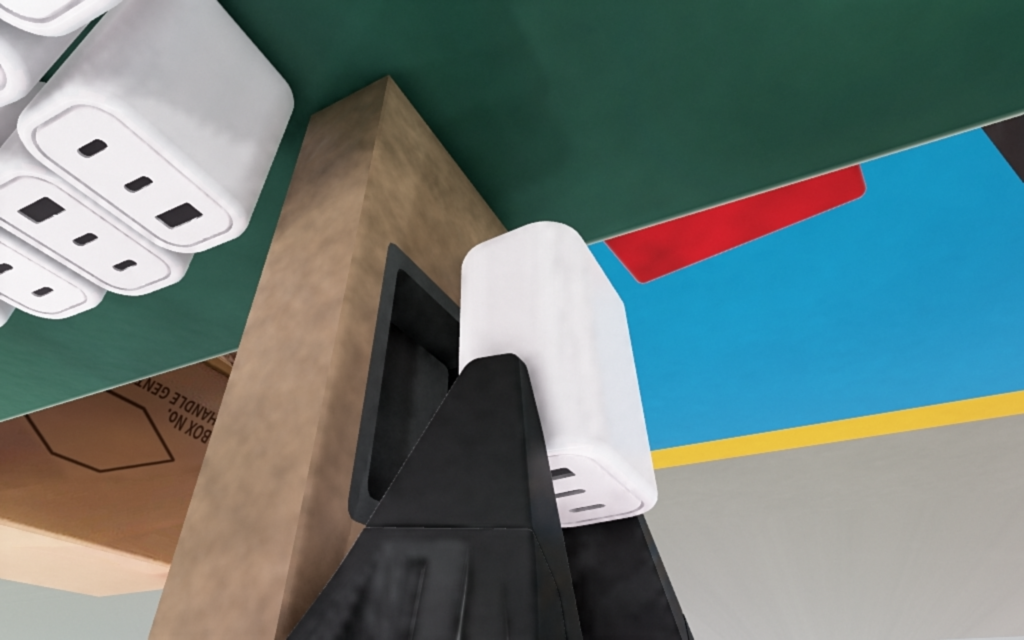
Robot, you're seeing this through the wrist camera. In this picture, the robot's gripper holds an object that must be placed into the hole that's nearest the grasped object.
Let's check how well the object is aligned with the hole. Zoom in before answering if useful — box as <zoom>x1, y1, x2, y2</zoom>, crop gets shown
<zoom>270, 140, 760, 630</zoom>
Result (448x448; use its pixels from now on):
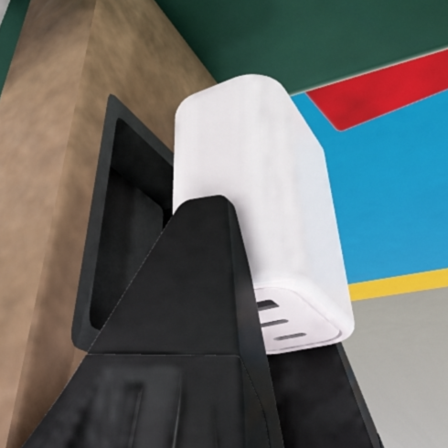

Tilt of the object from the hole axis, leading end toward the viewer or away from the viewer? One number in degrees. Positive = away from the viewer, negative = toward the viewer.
0

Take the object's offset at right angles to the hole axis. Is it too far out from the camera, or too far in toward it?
Too far in toward the camera, 2 mm.

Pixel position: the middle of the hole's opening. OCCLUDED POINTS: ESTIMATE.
(160, 246)

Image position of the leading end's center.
(206, 233)

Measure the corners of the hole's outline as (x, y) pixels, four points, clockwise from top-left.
(117, 114), (205, 197), (202, 374), (87, 325)

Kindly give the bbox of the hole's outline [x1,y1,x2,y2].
[87, 114, 205, 374]

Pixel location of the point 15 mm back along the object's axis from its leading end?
(261, 217)

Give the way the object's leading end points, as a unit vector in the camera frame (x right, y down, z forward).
[-0.88, 0.30, 0.37]

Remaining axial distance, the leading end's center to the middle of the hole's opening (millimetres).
15 mm

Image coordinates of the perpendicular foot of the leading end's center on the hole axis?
(211, 234)

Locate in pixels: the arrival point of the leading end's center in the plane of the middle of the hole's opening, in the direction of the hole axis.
(155, 245)
